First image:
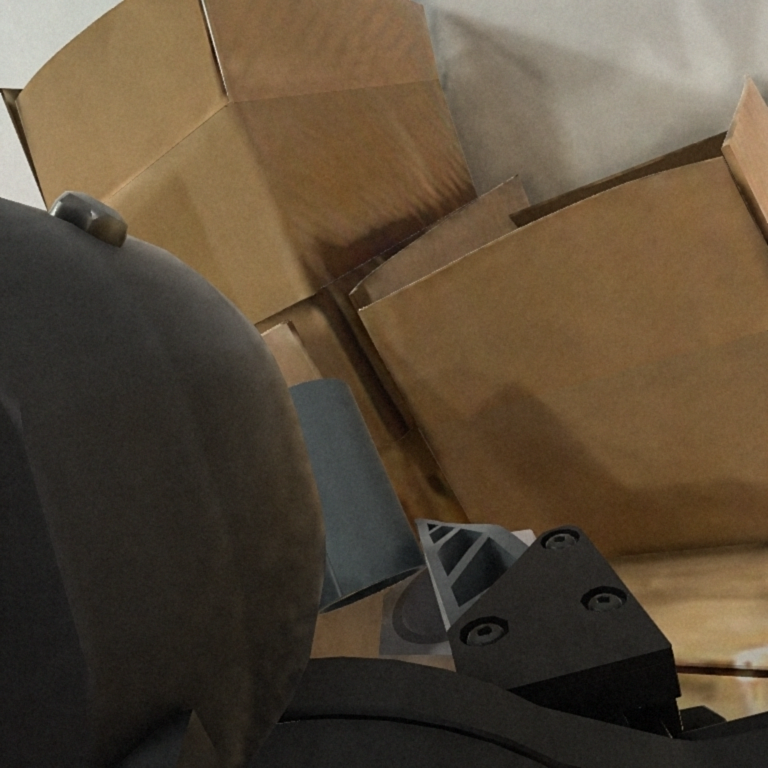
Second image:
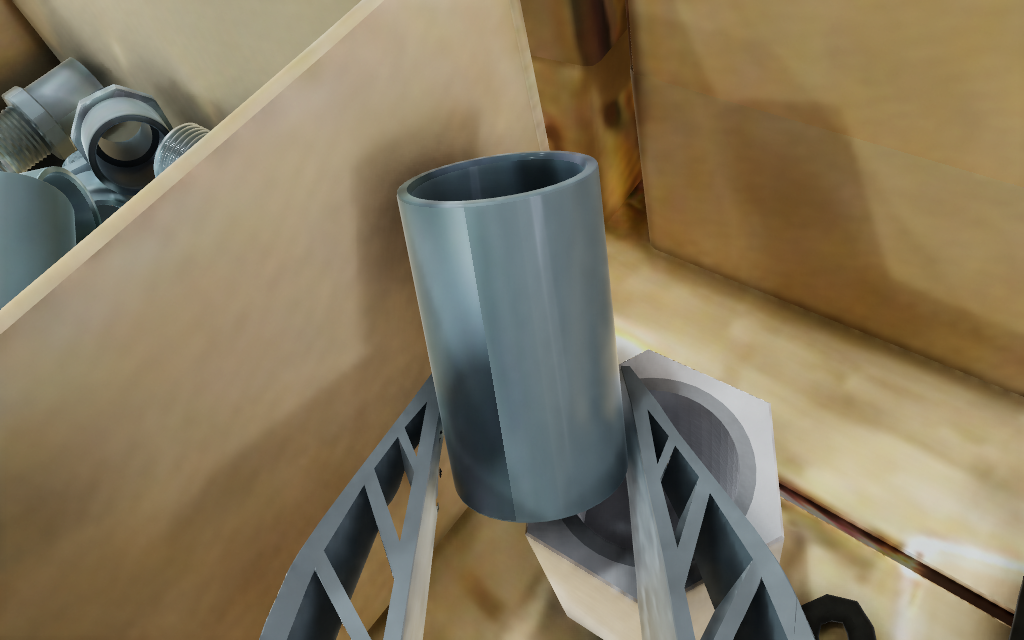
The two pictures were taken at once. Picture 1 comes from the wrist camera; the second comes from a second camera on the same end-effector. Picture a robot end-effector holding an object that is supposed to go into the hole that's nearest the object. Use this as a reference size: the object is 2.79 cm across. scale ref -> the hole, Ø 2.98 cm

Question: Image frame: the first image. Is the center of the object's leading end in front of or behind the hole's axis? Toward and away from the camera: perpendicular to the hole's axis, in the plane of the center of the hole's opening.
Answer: In front
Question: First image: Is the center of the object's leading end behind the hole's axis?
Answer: No
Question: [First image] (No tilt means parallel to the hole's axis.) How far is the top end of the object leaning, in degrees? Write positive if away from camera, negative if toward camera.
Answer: +31.1°
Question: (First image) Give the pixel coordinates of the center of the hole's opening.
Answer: [458, 588]
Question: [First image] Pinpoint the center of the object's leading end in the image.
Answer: [371, 590]
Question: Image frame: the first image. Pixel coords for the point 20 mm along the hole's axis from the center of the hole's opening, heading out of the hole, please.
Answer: [419, 518]
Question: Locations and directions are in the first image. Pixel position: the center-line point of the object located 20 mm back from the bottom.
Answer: [338, 509]
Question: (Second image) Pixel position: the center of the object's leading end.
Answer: [540, 469]
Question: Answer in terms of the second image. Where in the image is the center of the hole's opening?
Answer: [649, 466]
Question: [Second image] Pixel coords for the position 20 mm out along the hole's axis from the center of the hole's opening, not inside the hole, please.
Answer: [641, 411]
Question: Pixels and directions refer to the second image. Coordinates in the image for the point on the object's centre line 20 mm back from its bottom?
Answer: [524, 357]
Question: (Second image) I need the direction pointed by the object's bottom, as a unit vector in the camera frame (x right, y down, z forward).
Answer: [0.14, 0.91, 0.39]
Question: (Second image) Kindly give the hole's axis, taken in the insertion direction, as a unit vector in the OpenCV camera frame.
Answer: [0.20, 0.56, 0.80]
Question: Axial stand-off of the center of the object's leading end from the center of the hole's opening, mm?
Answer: 11.6 mm
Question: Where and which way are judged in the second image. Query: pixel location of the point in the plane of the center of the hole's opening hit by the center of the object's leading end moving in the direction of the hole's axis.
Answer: [552, 497]
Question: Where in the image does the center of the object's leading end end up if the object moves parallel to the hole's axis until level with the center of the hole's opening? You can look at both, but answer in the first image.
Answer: [394, 631]
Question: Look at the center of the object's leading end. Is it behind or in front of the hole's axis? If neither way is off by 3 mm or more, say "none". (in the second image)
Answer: none
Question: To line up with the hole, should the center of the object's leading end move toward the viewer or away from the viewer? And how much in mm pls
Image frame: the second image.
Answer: 1.0 mm away
